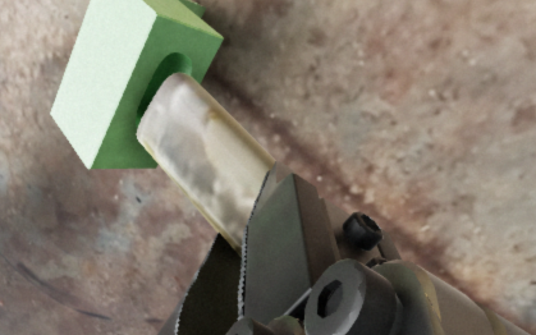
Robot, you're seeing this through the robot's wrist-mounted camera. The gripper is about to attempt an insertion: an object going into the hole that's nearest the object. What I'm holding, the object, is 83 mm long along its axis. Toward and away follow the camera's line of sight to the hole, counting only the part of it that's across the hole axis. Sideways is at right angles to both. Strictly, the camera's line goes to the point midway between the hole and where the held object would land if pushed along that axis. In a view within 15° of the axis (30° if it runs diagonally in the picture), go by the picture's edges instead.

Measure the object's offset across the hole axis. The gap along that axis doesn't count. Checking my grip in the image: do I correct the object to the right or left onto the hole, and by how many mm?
Right, 2.8 mm

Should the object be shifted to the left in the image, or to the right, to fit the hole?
It should be shifted to the right.

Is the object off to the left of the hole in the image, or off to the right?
It's off to the left.

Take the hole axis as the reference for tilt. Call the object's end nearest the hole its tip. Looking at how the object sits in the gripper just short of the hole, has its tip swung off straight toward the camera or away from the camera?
Its tip has swung 7° toward the camera.

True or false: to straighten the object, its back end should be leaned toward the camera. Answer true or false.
true

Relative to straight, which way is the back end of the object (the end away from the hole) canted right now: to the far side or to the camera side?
Far side
